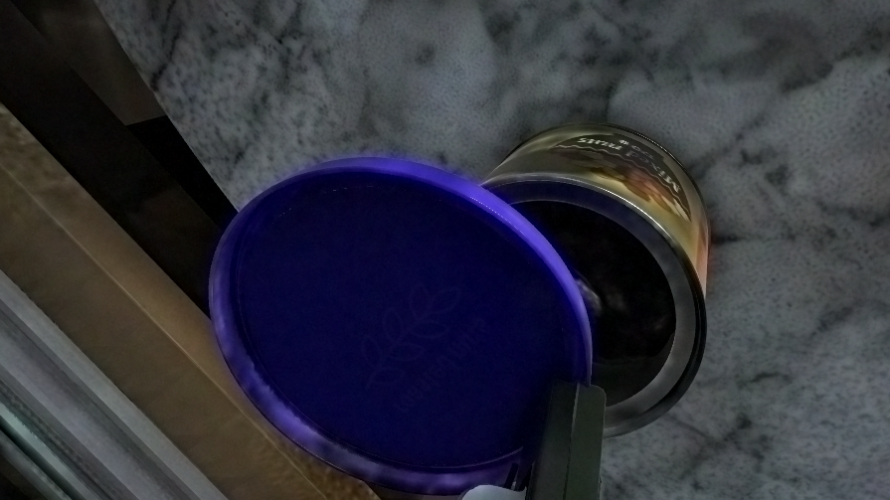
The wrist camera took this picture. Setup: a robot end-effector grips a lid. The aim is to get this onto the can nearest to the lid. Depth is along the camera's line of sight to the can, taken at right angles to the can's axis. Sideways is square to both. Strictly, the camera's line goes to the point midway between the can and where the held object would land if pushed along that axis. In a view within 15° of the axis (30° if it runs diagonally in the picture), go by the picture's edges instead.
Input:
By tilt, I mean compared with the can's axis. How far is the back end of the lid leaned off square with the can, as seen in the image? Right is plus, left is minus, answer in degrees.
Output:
5.5°

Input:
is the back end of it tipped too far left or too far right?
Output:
right

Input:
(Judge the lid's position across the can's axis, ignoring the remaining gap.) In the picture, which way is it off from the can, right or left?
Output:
left
